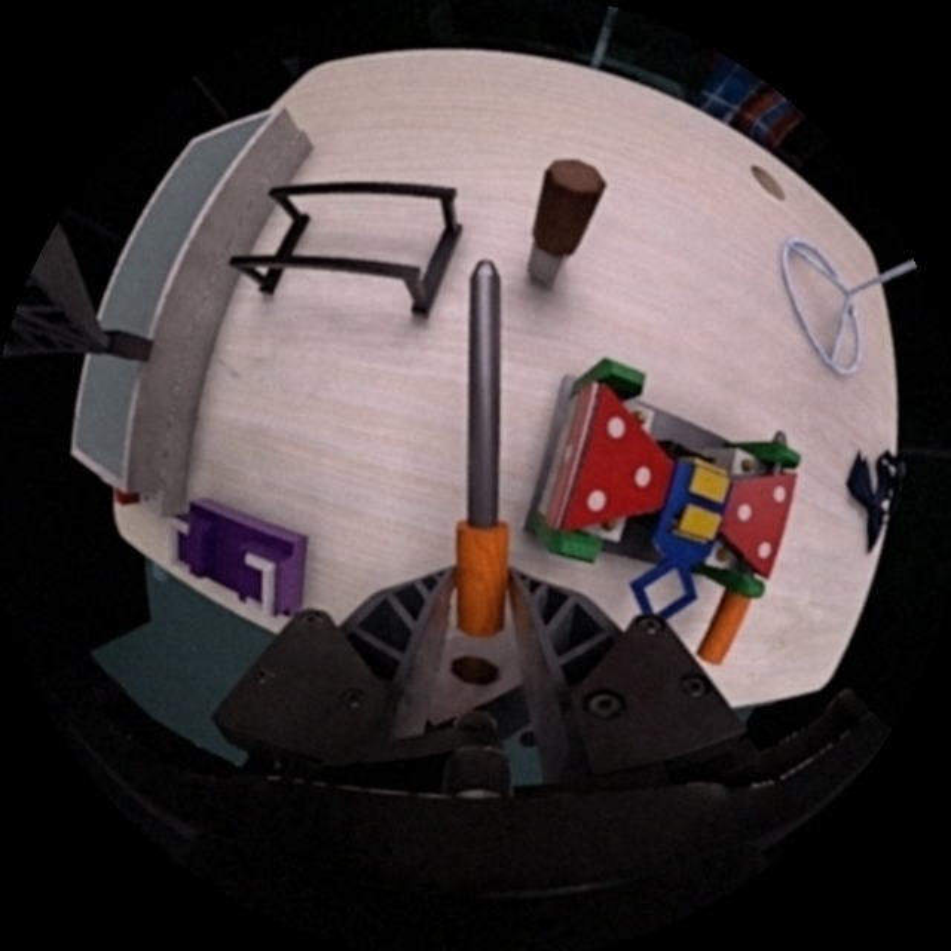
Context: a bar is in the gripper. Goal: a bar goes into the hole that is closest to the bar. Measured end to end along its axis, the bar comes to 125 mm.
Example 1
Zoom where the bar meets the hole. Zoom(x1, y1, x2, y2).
zoom(330, 440, 650, 760)
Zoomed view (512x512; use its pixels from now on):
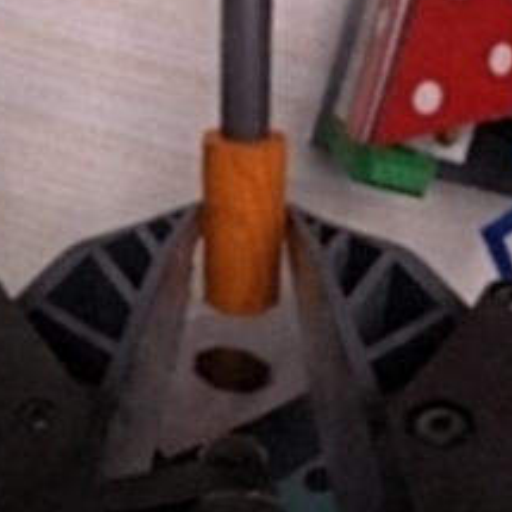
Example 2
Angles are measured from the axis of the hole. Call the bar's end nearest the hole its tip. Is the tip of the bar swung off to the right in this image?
Yes.
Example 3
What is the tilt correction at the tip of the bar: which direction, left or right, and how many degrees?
Left, 10°
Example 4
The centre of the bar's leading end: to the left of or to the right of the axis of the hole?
Left
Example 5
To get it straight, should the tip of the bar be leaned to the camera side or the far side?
Lean it 7° to the camera side.
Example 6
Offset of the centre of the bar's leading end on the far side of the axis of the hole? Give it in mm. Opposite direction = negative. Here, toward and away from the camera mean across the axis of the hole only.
2.3
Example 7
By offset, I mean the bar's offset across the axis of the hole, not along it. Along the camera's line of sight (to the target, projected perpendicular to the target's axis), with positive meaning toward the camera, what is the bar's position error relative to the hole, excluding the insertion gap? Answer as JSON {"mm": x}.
{"mm": -2.3}
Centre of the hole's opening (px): (232, 369)
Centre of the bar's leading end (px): (241, 295)
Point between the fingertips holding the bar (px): (243, 210)
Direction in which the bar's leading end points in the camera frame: [-0.01, 0.99, 0.16]
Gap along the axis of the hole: 19.4 mm
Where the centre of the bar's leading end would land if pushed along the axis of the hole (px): (225, 361)
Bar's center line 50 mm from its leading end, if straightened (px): (289, 82)
